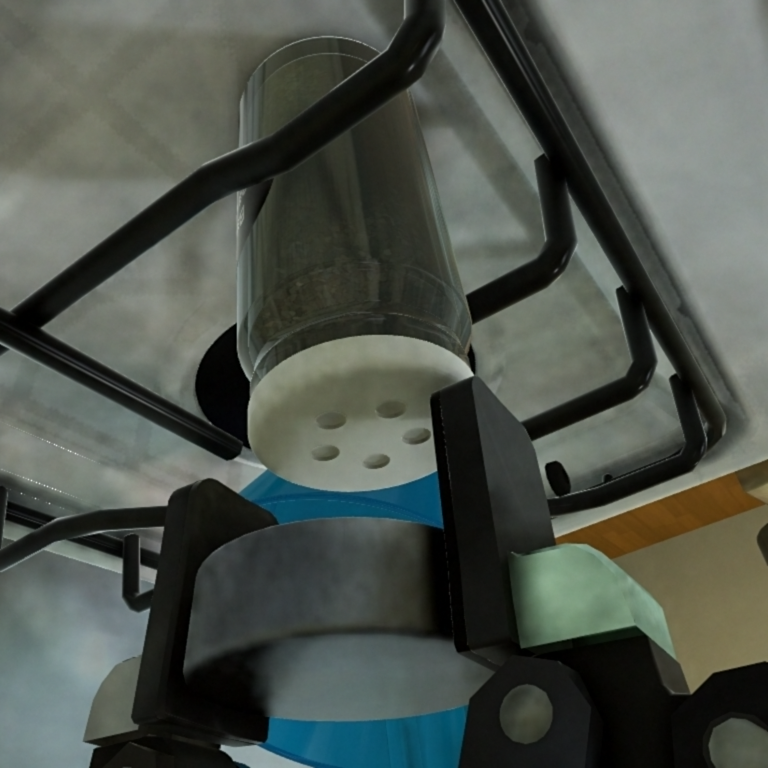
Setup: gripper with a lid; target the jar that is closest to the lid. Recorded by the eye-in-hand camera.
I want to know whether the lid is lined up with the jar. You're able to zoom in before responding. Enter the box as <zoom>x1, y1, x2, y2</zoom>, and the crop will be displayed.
<zoom>100, 298, 570, 768</zoom>
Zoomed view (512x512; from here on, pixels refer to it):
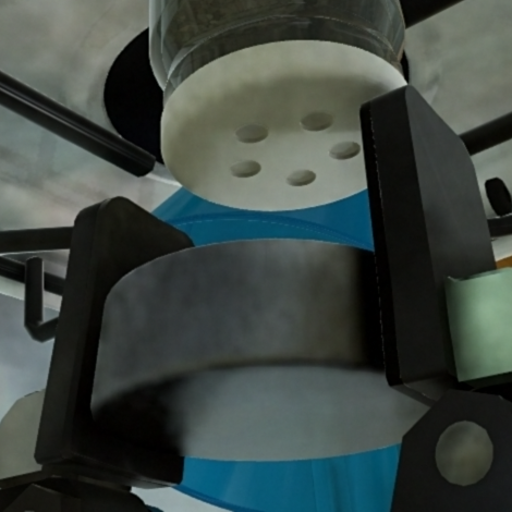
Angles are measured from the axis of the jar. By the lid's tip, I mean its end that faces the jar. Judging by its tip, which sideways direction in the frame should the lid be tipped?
Left
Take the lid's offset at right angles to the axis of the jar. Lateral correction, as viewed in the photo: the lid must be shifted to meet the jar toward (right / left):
Right
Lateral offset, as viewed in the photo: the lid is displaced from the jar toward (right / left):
Left
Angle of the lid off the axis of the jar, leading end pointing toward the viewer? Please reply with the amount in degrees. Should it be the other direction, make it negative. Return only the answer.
-0.4
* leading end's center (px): (273, 311)
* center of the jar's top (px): (292, 151)
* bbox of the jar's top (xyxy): [164, 71, 418, 214]
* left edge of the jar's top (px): (162, 167)
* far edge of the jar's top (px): (297, 213)
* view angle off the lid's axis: 68.3°
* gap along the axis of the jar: 24.6 mm
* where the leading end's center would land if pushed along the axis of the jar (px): (257, 155)
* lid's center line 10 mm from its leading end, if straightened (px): (280, 387)
